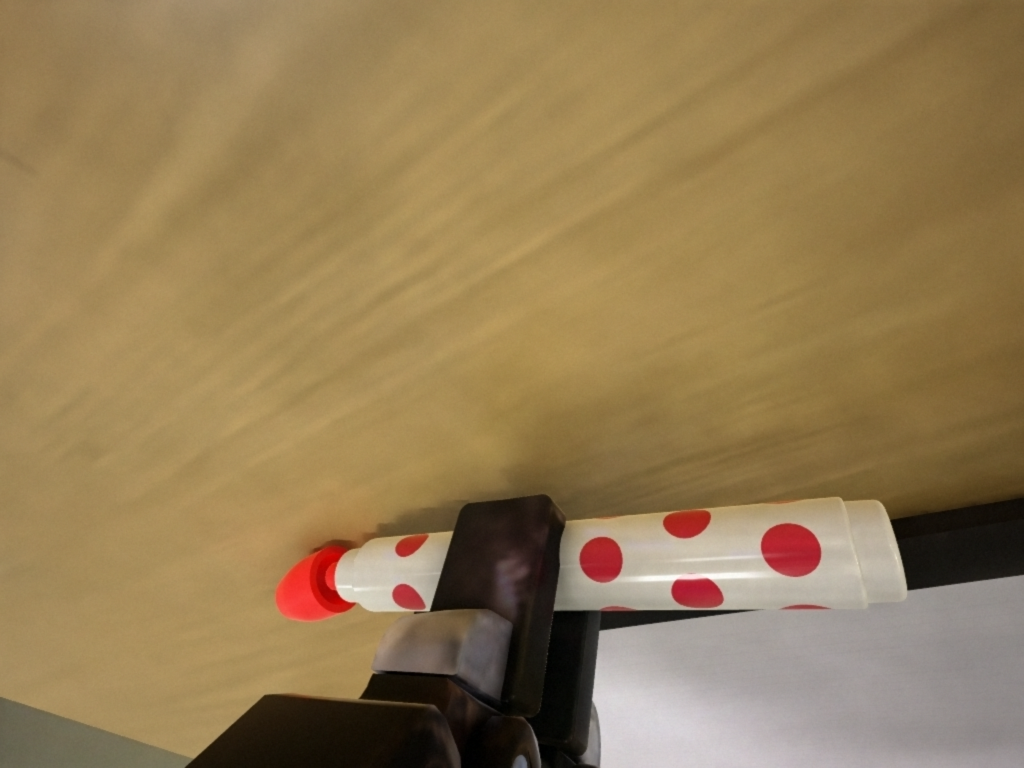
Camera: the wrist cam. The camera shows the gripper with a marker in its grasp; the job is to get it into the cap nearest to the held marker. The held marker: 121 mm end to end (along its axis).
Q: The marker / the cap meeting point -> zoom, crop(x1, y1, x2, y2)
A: crop(260, 490, 490, 720)
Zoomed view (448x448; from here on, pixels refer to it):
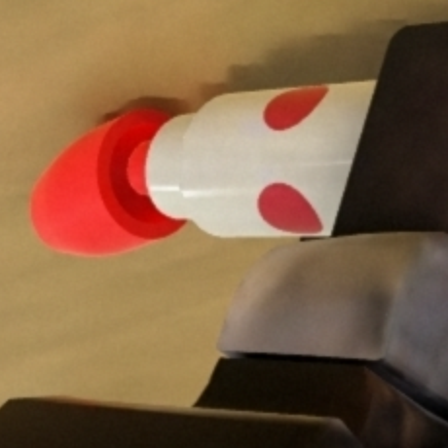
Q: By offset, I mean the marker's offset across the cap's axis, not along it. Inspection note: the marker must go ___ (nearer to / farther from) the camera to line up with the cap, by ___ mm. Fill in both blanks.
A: Farther from, 4.6 mm
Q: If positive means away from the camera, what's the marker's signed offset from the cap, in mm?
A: -4.6 mm
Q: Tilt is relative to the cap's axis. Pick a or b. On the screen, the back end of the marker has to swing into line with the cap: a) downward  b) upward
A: b
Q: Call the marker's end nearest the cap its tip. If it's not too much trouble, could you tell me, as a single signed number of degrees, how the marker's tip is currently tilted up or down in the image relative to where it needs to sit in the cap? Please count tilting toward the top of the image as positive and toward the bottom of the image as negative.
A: +14°
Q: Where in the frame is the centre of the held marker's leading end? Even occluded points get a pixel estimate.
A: [141, 167]
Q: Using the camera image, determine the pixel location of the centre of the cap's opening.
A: [151, 172]
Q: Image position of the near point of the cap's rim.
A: [111, 189]
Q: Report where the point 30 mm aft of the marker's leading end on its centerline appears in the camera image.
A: [321, 159]
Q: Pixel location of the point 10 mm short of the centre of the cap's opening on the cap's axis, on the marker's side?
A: [199, 152]
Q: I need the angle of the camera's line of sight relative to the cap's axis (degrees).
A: 40°
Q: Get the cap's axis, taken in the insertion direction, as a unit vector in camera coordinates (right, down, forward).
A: [-0.79, 0.43, 0.44]
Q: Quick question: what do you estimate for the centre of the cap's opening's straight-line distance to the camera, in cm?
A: 15.8 cm
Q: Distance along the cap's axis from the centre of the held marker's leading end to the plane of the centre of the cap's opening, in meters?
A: 0.0039 m
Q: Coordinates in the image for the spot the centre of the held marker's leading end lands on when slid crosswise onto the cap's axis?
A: [170, 164]
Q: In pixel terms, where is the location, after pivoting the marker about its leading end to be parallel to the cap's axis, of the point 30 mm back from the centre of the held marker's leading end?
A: [302, 99]
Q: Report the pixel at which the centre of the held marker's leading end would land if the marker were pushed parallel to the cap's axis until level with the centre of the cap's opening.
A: [122, 175]
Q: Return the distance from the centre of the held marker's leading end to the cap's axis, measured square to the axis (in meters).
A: 0.0047 m
